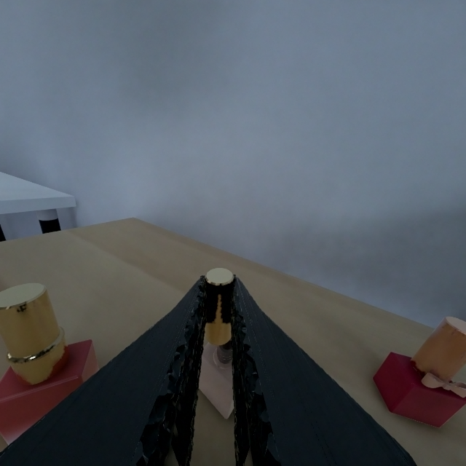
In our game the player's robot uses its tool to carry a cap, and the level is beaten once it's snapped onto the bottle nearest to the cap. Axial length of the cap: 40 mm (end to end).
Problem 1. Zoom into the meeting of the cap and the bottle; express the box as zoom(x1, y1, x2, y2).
zoom(170, 260, 270, 360)
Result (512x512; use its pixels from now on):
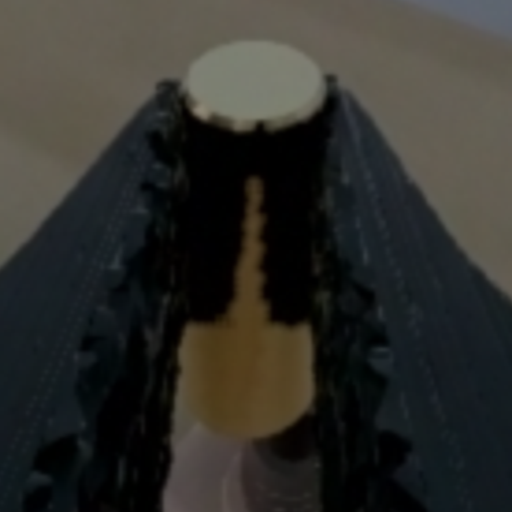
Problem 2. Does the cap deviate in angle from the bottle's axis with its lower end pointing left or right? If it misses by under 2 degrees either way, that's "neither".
Right
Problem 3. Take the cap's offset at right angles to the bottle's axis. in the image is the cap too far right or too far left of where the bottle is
too far left
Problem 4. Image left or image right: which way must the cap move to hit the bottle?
Image right
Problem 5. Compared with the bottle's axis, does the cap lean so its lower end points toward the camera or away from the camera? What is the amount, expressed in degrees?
Away, 1 degree
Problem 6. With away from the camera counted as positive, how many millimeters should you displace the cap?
0.9 mm
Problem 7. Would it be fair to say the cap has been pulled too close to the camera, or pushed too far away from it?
pulled
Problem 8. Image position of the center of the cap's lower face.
(248,369)
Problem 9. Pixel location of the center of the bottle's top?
(292,433)
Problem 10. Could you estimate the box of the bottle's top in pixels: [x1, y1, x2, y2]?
[249, 393, 334, 478]
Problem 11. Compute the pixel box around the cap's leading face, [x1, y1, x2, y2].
[178, 310, 318, 438]
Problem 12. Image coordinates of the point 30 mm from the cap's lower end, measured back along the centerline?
(252,156)
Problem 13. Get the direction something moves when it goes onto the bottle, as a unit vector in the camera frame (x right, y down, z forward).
[-0.13, 0.93, 0.35]
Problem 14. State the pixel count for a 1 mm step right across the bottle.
8.3
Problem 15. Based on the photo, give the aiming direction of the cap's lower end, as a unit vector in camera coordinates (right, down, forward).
[-0.04, 0.93, 0.35]
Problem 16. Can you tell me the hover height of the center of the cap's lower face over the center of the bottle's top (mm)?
10.2 mm
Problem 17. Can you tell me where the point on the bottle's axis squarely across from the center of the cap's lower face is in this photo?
(303,372)
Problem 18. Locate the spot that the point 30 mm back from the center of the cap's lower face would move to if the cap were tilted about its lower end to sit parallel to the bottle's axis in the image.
(279,158)
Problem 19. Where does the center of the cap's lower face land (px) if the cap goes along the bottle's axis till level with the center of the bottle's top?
(240,431)
